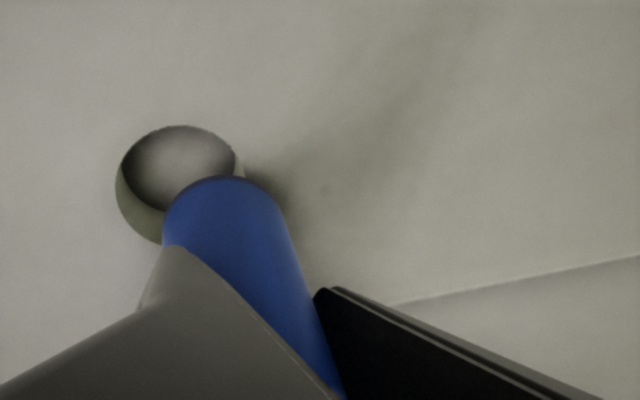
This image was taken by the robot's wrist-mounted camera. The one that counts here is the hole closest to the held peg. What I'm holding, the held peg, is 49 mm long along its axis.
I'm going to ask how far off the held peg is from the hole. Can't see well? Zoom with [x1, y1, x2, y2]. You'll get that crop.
[80, 20, 460, 400]
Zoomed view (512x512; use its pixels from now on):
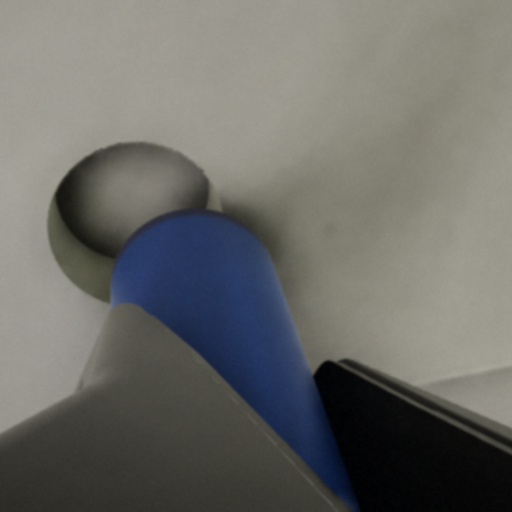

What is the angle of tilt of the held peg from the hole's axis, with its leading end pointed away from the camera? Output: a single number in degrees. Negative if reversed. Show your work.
Leading end at [193, 282]
10 mm back along its center line: [201, 329]
If it were straight, that would be at [202, 321]
The difference has a component of 8.1 px further from the camera
At about 10.18 px/mm, that's 8.1 / 10.18 = 0.8 mm
Its tail end leans asin(0.8 / 10) = 5° that way, so its leading end points nearer to the camera
=> -5

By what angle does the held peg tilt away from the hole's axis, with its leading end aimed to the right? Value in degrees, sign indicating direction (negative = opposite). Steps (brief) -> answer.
Leading end at [193, 282]
10 mm back along its center line: [201, 329]
If it were straight, that would be at [202, 321]
The difference has a component of 2.8 px to the left
At about 11.2 px/mm, that's 2.8 / 11.2 = 0.2 mm
Its tail end leans asin(0.2 / 10) = 1° that way, so its leading end points to the right
=> +1

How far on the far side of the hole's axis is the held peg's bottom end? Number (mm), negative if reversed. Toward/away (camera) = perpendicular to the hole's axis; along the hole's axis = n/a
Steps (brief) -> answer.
Leading end at [193, 282], hole at [137, 226]
Gap along the axis ≈ 2.0 mm
Pushed straight in, it lands at [191, 275]
Its miss has a component of 57.3 px further from the camera
Scale that way ≈ 9.48 px/mm
Offset = 57.3 / 9.48 = 6.0 mm
=> +6.0
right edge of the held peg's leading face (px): [273, 268]
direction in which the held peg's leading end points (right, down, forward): [-0.19, -0.40, 0.90]
